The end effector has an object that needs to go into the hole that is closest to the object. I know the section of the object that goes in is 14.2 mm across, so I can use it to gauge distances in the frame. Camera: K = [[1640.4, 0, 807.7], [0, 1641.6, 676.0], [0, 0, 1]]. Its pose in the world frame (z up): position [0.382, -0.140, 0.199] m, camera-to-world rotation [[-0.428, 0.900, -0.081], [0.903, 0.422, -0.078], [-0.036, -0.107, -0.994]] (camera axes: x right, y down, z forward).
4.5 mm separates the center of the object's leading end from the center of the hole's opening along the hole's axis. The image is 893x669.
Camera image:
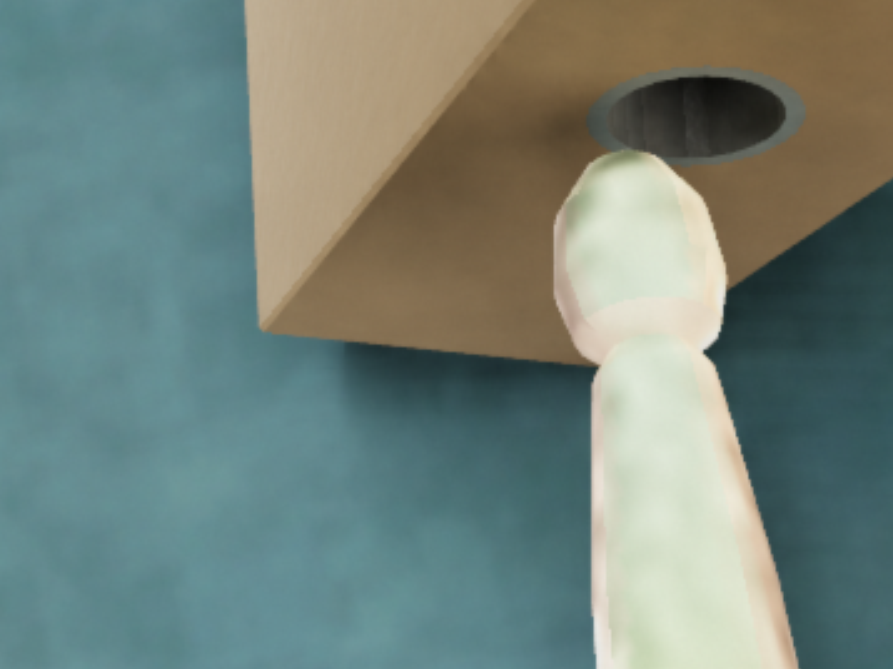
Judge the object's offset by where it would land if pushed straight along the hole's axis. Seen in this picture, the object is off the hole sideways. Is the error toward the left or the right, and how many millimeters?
Toward the left, 6 mm
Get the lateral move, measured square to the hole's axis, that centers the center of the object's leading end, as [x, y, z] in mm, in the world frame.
[-3.0, 5.2, -3.8]
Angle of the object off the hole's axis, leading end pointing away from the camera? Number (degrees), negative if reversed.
10
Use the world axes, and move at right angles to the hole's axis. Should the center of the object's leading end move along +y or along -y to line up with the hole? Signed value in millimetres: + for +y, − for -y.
5
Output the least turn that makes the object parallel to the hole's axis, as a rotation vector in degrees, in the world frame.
[-5, 8, -5]
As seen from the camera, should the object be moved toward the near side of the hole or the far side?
far
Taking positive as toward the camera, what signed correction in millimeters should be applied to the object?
-3 mm
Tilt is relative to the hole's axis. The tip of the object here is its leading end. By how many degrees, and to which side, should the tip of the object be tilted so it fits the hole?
4° to the right
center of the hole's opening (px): (696, 119)
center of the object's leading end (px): (622, 158)
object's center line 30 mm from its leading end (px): (671, 495)
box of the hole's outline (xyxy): [605, 76, 786, 158]
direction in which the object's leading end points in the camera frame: [-0.16, -0.95, 0.27]
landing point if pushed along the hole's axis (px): (618, 105)
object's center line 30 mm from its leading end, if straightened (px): (646, 517)
